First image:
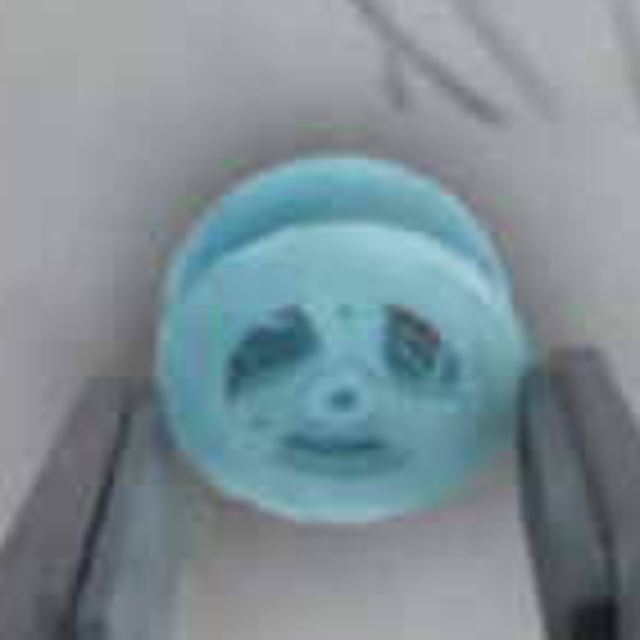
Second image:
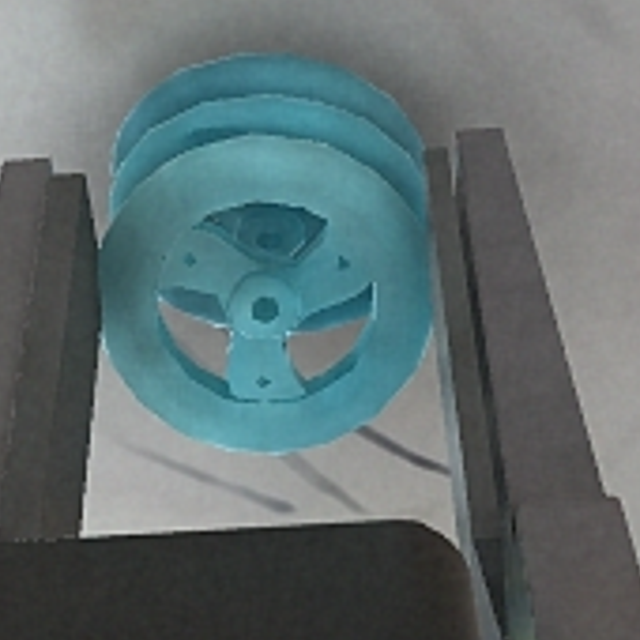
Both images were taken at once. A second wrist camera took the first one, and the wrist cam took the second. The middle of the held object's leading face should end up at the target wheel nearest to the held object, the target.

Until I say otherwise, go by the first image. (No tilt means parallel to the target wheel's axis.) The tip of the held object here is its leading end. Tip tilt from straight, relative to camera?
23° toward the camera.
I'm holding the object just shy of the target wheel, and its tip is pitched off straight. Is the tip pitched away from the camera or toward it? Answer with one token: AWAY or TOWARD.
TOWARD
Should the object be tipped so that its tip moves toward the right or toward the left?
Its tip should move toward the left.
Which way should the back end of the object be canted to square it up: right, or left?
It should be canted right.
